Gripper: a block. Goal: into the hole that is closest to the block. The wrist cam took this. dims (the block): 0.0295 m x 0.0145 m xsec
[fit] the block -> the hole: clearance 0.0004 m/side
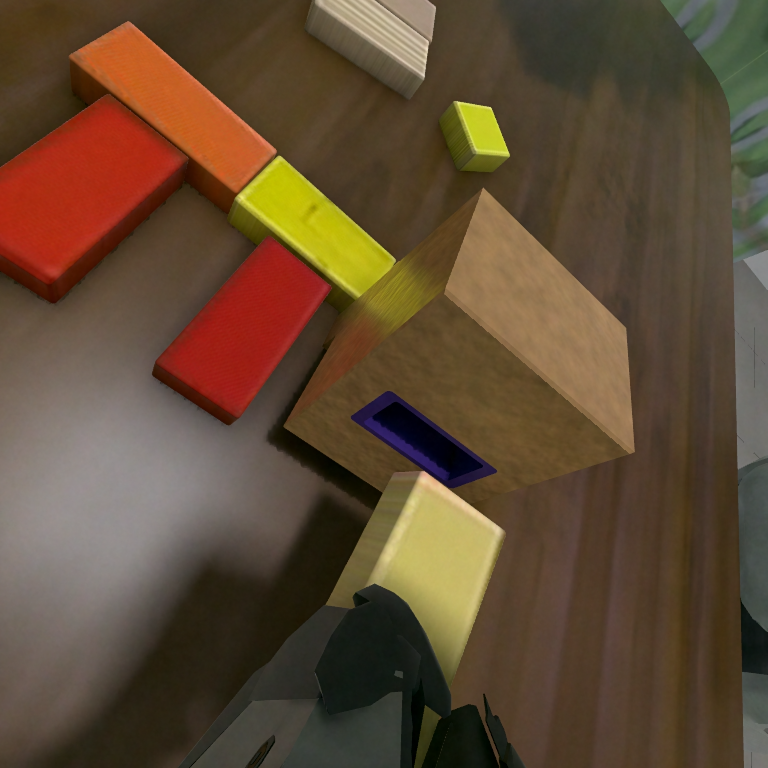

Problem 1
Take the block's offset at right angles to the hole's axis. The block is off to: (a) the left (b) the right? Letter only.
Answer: b
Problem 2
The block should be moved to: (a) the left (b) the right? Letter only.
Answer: a
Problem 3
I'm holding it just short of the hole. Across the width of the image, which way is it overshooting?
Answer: To the right.
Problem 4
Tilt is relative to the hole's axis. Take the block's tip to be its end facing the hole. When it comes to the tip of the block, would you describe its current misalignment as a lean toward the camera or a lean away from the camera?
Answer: Toward
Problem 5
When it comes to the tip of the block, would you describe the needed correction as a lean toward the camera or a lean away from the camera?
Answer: Away
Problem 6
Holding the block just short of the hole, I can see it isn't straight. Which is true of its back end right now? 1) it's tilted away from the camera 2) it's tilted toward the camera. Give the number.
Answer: 1
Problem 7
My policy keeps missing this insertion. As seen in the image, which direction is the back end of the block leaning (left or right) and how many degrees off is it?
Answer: Left, 9 degrees
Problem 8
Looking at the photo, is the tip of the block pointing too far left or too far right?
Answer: It's pointing too far right.
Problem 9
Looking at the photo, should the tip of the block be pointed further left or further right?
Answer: It should be pointed further left.
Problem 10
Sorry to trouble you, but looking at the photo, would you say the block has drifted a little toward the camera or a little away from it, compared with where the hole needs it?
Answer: away
